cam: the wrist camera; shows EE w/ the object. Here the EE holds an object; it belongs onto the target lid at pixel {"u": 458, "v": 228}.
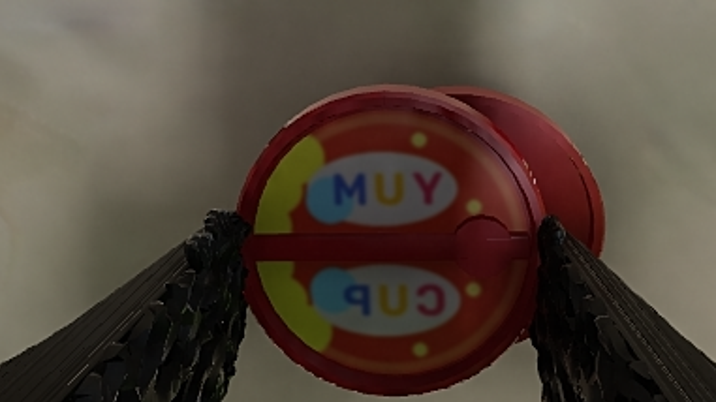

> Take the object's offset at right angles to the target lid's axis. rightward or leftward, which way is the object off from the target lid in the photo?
leftward
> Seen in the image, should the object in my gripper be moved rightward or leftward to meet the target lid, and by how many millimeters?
Rightward, 11.4 mm
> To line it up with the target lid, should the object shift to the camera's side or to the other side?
the other side
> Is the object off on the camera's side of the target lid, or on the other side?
the camera's side
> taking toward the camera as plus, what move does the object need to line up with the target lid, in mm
-3.1 mm
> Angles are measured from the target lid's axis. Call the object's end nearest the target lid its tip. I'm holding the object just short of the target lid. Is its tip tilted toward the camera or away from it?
Away from the camera.
